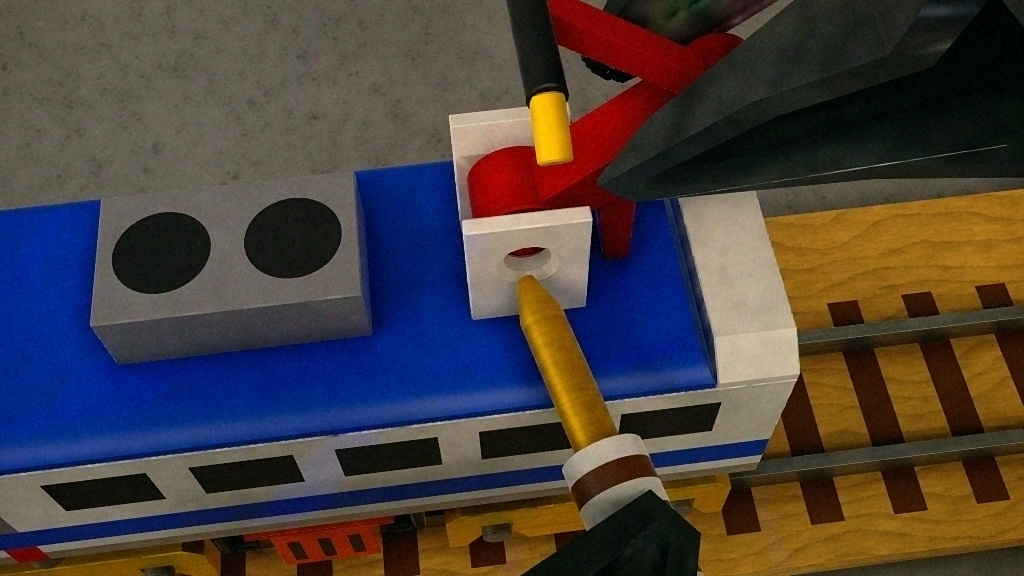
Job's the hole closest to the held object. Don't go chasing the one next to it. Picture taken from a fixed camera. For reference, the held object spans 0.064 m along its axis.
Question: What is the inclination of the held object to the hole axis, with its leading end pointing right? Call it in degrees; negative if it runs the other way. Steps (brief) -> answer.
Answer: Leading end at (525, 280)
30 mm back along its center line: (588, 424)
If it were straight, that would be at (549, 434)
The difference has a component of 40.6 px right
At about 6.02 px/mm, that's 40.6 / 6.02 = 6.7 mm
Its tail end leans asin(6.7 / 30) = 13° that way, so its leading end points left
=> -13

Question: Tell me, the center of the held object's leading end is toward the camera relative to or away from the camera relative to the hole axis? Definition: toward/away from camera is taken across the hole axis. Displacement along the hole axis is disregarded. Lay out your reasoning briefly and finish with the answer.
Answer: Leading end at (525, 280), hole at (528, 264)
Gap along the axis ≈ 1.4 mm
Pushed straight in, it lands at (524, 273)
Its miss has a component of 8.3 px away from the camera
Scale that way ≈ 2.87 px/mm
Offset = 8.3 / 2.87 = 2.9 mm
=> away

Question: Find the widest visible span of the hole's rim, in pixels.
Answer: 56 px

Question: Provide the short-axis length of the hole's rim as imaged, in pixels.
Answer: 29 px

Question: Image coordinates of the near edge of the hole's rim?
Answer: (526, 249)

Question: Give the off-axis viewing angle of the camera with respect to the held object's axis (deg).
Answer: 61 degrees

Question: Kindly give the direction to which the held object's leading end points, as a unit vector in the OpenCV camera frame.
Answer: [-0.34, -0.81, 0.48]

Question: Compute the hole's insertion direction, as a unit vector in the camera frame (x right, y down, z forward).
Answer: [-0.12, -0.86, 0.50]
